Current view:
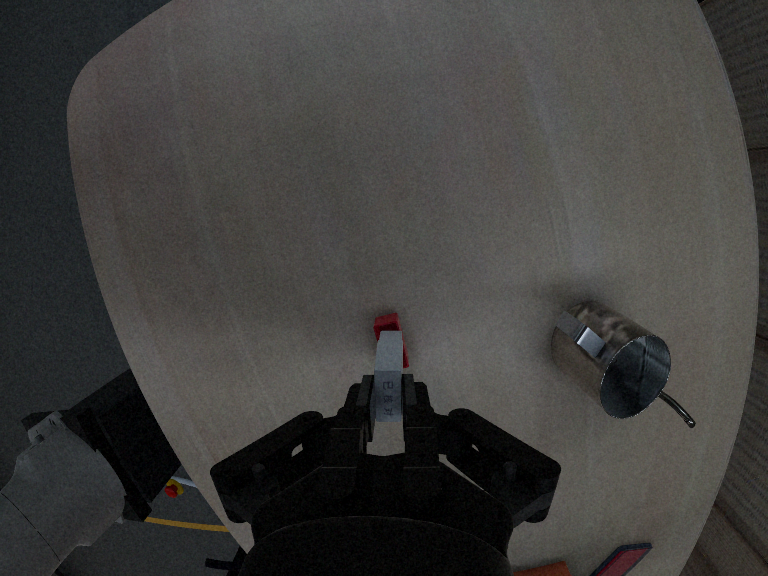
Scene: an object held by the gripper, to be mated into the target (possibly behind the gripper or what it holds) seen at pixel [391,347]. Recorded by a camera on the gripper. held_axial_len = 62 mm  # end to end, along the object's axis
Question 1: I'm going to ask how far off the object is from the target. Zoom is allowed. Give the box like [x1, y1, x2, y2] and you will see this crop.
[320, 300, 440, 420]
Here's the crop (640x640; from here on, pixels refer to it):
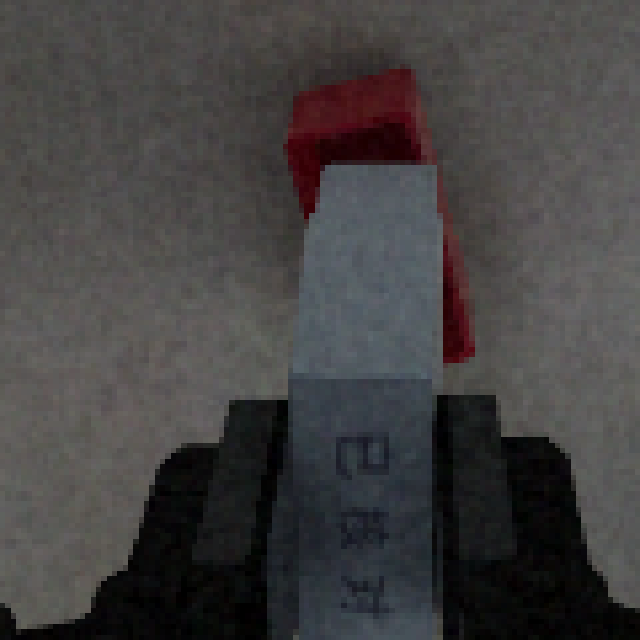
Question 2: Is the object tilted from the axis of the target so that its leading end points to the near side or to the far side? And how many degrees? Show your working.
If it were straight, the object would be seen about 23° from end-on
It's seen about 23° from end-on
Its rear end leans 23 - 23 = 0°
=> 0°
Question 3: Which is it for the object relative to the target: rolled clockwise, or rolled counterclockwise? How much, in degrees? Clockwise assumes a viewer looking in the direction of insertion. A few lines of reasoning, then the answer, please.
Across its leading end, its midline runs from (325, 285) to (438, 285)
Matched to the target, that would run from (327, 297) to (436, 273)
So it's rolled about 13° clockwise
=> clockwise, 13°
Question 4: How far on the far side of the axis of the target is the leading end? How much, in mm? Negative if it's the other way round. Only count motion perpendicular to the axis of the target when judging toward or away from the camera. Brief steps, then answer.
Leading end at (382, 285), target at (380, 252)
Gap along the axis ≈ 3.6 mm
Pushed straight in, it lands at (382, 274)
Its miss has a component of 22.7 px to the far side
Scale that way ≈ 6.84 px/mm
Offset = 22.7 / 6.84 = 3.3 mm
=> 3.3
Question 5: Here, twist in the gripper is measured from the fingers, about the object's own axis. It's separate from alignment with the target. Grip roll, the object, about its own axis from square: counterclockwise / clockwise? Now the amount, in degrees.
clockwise, 1°
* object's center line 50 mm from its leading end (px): (368, 464)
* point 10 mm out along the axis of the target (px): (378, 280)
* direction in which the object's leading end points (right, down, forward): [0.05, -0.22, 0.98]
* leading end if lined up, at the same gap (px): (380, 262)
